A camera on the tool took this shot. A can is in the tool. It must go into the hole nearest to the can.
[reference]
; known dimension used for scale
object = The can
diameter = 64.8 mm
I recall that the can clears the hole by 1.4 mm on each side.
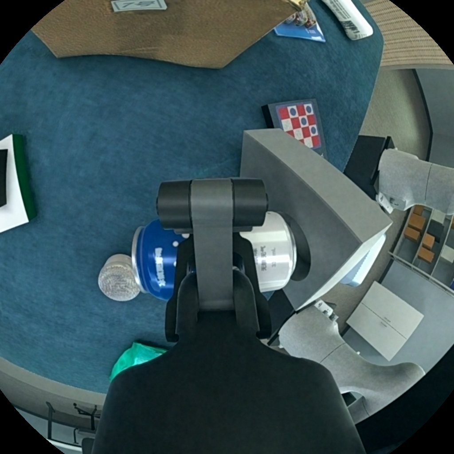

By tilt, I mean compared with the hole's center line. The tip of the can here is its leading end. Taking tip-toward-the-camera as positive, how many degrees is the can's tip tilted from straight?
4.6 degrees
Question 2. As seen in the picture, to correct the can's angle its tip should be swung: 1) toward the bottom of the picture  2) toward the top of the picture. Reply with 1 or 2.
2
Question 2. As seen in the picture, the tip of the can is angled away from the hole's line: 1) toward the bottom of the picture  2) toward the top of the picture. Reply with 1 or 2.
1
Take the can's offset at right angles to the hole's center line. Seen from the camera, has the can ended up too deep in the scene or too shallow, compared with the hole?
Too shallow
